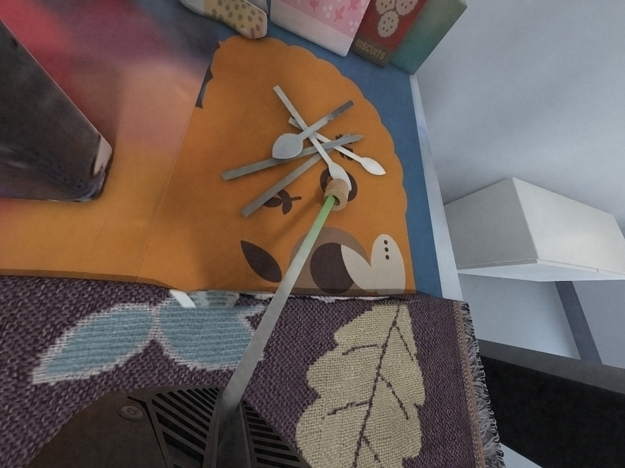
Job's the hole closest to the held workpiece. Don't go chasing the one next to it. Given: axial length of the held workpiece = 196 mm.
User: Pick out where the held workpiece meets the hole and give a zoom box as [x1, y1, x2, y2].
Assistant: [270, 160, 370, 260]
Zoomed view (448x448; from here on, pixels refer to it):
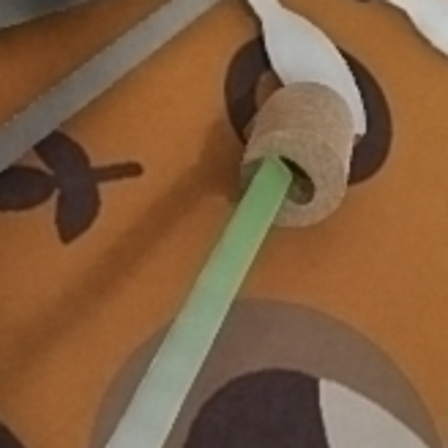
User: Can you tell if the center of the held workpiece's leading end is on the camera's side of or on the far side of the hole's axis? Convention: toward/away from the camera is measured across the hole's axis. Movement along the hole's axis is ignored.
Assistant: Camera's side
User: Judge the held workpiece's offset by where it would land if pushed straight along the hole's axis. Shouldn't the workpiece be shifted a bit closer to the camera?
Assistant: No
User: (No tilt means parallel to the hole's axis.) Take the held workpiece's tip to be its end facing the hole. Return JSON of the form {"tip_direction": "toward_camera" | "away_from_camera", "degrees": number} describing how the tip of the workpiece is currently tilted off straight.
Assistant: {"tip_direction": "toward_camera", "degrees": 6}
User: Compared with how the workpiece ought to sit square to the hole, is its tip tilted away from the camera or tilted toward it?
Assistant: Toward it
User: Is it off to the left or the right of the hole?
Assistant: left
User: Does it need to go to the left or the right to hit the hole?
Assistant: right
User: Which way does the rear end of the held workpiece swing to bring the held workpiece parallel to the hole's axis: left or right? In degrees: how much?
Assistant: Right, 5 deg
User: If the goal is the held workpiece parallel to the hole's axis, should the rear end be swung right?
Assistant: Yes
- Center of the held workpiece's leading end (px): (279,166)
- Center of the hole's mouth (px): (291,180)
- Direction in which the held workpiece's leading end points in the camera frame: [0.33, -0.64, 0.70]
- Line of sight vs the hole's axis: 27 deg
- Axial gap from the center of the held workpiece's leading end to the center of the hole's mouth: 1 mm
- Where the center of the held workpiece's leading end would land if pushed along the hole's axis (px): (280,164)
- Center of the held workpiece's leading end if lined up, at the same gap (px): (290,183)
